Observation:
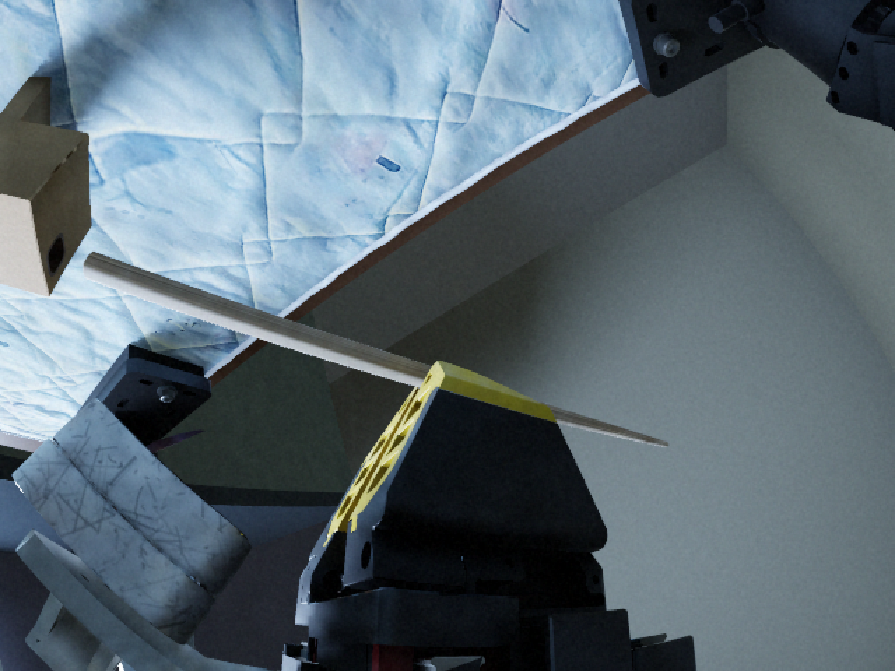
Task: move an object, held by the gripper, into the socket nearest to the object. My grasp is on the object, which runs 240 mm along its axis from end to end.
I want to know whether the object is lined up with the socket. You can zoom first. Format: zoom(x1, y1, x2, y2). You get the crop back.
zoom(0, 190, 170, 360)
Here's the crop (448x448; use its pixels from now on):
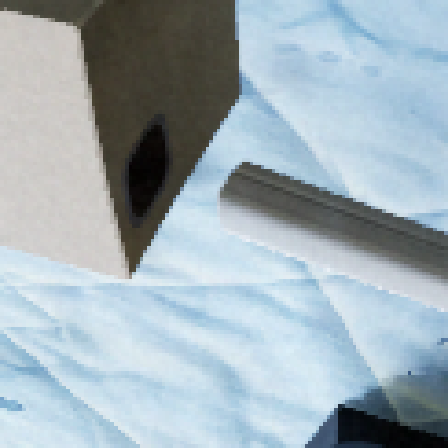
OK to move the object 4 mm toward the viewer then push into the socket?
Not yet. That move goes the wrong way. Swing the object's rear end 5° toward the top of the picture and 3° away from the viewer, pivoting on its leading end. Move the object 4 mm away from the viewer. Then guide it straight in.
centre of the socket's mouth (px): [147, 170]
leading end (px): [229, 194]
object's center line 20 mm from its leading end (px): [371, 245]
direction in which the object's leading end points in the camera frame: [-0.88, -0.30, -0.37]
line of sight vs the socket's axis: 64°
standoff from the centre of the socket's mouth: 14 mm
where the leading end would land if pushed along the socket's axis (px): [132, 169]
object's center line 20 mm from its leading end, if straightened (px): [378, 231]
